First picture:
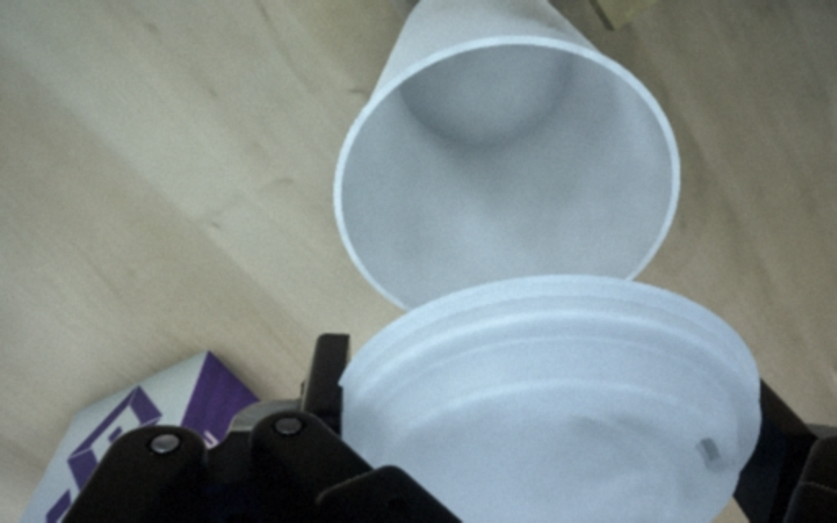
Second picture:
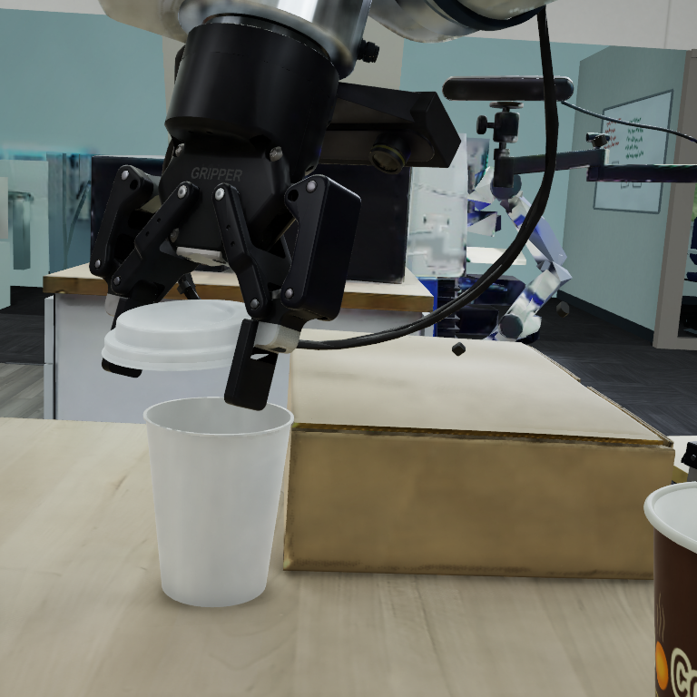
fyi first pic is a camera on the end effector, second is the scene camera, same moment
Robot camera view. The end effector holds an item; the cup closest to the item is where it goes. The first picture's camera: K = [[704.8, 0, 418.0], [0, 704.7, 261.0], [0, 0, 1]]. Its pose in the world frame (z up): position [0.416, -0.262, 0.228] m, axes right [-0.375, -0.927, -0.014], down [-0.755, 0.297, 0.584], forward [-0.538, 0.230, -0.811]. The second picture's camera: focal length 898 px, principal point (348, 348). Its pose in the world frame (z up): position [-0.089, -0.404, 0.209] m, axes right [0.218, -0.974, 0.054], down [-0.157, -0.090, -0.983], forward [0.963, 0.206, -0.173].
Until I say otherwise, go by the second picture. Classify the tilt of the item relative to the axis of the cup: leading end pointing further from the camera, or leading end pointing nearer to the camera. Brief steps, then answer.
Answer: If it were straight, the item would be seen about 80° from end-on
It's seen about 75° from end-on
Its rear end leans 80 - 75 = 5° nearer to the camera, so its leading end points further from the camera
Answer: further
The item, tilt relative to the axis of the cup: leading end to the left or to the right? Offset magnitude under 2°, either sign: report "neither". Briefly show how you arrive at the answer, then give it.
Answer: Leading end at (191, 346)
10 mm back along its center line: (190, 325)
If it were straight, that would be at (192, 325)
The difference has a component of 1.7 px to the left
At about 2.14 px/mm, that's 1.7 / 2.14 = 0.8 mm
Its rear end leans asin(0.8 / 10) = 5° that way, so its leading end points to the right
Answer: right
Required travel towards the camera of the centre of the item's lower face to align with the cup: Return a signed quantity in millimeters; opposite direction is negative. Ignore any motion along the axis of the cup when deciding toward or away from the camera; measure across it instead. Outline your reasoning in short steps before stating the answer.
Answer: The second picture: leading end at (191, 346), cup at (219, 414)
The first picture: leading end at (540, 425), cup at (504, 206)
Let g be the gap along the axis, d the offset away from the second picture's camera, and s the offset to the right in the second picture
s ≈ -14.5 mm
In the second picture it looks 32.1 mm out along the axis: 0.97 g + 0.25 d = 32.1
In the first picture it looks 44.4 mm out along the axis: 0.53 g - 0.73 d - 0.44 s = 44.4
Solving: g = 39.2 mm, d = -23.6 mm
Answer: -23.6
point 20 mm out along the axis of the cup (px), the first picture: (513, 258)
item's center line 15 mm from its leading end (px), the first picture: (549, 493)
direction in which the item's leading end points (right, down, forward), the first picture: [0.02, -0.67, 0.74]
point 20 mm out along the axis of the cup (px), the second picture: (220, 376)
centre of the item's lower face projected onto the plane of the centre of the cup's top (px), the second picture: (189, 426)
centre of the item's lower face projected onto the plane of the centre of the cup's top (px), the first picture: (520, 301)
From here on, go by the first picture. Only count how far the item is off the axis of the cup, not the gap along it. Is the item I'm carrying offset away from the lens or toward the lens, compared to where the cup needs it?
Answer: It's offset away from the lens.
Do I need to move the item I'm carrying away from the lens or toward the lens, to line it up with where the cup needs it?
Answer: I need to move it toward the lens.
